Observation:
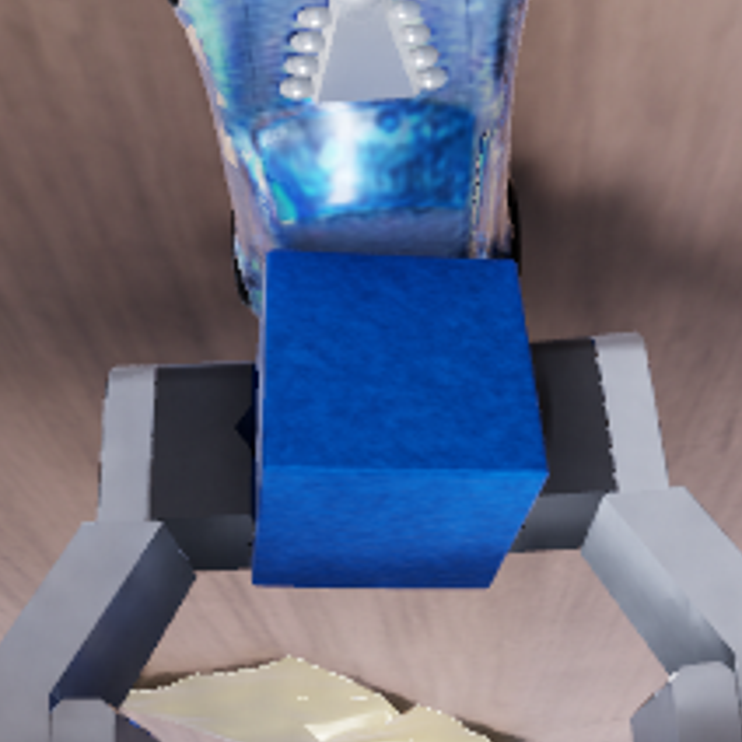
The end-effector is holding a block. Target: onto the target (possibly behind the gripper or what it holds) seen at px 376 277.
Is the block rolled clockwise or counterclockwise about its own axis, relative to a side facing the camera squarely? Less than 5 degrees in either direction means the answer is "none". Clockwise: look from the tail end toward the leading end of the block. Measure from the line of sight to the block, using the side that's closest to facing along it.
Clockwise
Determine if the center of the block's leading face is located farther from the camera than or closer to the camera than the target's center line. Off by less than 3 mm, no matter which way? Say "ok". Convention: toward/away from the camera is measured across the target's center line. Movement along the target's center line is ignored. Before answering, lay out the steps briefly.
Leading end at (377,327), target at (376,277)
Gap along the axis ≈ 2.0 mm
Pushed straight on, it lands at (376,312)
Its miss has a component of 35.0 px farther from the camera
Scale that way ≈ 5.16 px/mm
Offset = 35.0 / 5.16 = 6.8 mm
So: Farther
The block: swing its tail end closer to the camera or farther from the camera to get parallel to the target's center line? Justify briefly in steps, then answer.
Leading end at (377,327)
20 mm back along its center line: (386,493)
If it were straight, that would be at (386,502)
The difference has a component of 7.5 px closer to the camera
At about 3.94 px/mm, that's 7.5 / 3.94 = 1.9 mm
Its tail end leans asin(1.9 / 20) = 5° that way, so its leading end points farther from the camera
So: Farther
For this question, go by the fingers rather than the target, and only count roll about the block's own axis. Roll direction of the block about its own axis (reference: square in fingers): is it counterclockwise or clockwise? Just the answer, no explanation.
Clockwise
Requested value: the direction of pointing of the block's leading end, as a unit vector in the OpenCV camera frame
[-0.01, -0.72, 0.69]
